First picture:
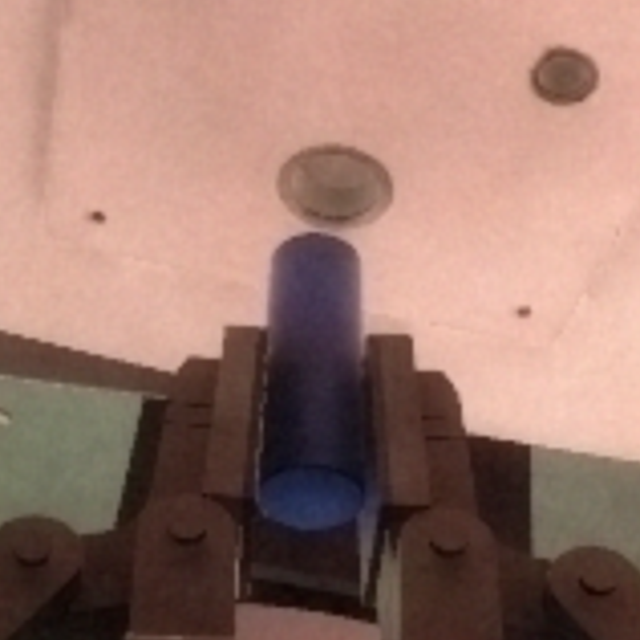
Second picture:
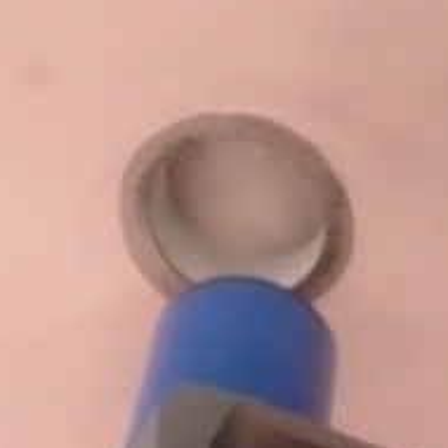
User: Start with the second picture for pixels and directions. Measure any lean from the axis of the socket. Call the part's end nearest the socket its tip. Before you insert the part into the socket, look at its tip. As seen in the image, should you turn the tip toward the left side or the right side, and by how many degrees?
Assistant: The right side, 4 degrees
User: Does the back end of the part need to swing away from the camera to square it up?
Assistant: No
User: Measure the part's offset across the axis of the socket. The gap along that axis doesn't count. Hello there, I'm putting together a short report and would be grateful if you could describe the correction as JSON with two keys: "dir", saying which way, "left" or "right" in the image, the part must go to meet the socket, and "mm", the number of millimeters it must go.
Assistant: {"dir": "left", "mm": 4.4}
